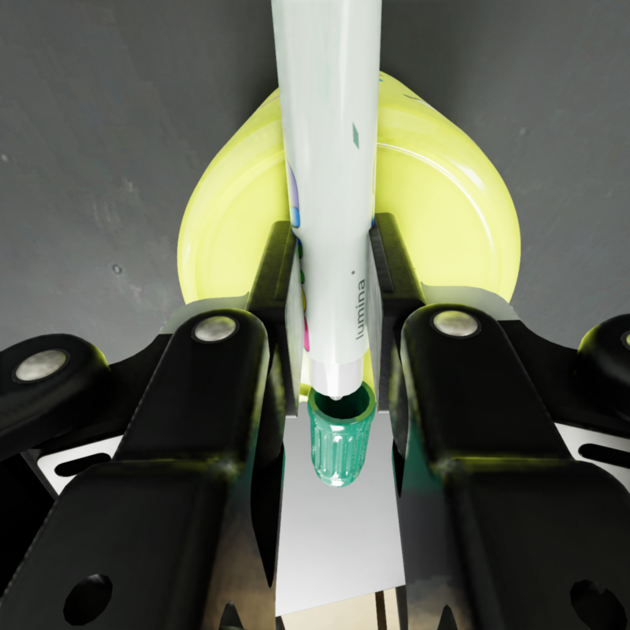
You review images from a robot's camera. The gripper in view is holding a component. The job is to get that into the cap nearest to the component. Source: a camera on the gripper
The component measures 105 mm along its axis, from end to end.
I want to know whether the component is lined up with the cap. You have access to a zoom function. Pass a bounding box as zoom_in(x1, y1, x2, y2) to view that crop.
zoom_in(220, 250, 460, 490)
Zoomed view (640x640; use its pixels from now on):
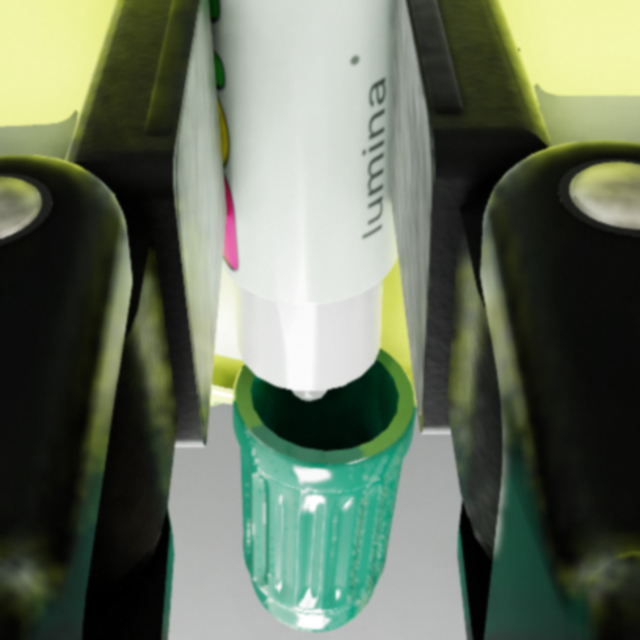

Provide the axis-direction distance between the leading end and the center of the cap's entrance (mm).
1.5 mm

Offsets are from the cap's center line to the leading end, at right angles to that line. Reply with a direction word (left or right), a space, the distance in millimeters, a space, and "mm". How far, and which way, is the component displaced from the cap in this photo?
left 1.4 mm

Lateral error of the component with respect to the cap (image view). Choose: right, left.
Left

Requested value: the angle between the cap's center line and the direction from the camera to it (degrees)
44°

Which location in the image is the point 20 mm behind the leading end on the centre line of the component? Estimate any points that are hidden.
(305, 236)

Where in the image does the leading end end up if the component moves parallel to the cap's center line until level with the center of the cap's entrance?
(309, 404)

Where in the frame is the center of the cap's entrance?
(324, 393)

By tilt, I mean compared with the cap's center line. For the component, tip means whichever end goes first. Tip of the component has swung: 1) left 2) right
2

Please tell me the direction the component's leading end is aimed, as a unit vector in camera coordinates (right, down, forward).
[0.05, 0.82, 0.57]

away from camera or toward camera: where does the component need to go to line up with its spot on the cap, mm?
away from camera, 1.7 mm

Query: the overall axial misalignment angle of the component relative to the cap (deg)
3°
